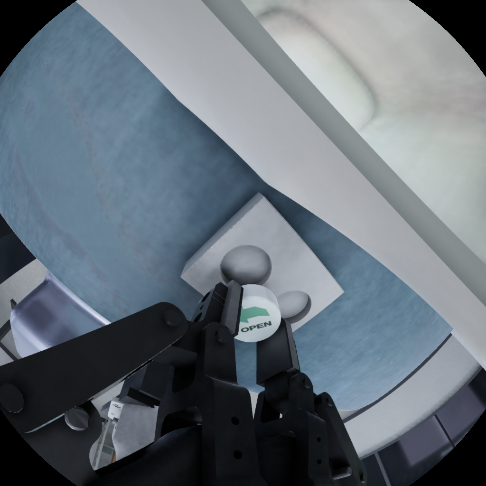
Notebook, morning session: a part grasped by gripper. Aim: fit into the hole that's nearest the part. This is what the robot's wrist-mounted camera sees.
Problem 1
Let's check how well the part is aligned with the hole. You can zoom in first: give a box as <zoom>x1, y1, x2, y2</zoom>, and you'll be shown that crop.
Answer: <zoom>170, 220, 300, 350</zoom>
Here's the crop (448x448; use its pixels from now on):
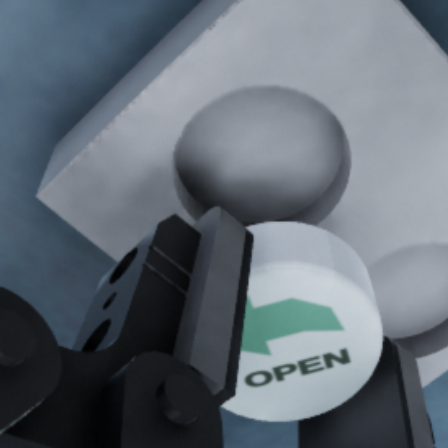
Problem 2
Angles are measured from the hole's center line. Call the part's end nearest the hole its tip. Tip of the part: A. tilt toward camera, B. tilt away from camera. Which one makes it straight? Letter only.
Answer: A
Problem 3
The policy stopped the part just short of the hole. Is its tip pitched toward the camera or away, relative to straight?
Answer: Its tip is pitched away from the camera.
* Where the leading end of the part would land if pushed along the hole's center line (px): (265, 221)
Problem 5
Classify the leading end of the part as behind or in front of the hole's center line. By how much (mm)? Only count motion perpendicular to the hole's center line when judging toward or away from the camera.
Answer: 12.0 mm behind
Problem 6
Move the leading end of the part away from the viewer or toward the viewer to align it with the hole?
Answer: Toward
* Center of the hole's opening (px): (262, 169)
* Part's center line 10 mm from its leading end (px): (282, 337)
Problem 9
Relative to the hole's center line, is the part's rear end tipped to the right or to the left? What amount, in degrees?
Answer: 2 degrees left
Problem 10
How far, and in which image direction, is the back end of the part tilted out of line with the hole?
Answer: 2° to the left
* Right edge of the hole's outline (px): (350, 153)
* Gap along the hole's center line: 26.5 mm
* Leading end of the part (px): (279, 303)
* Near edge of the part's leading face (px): (265, 221)
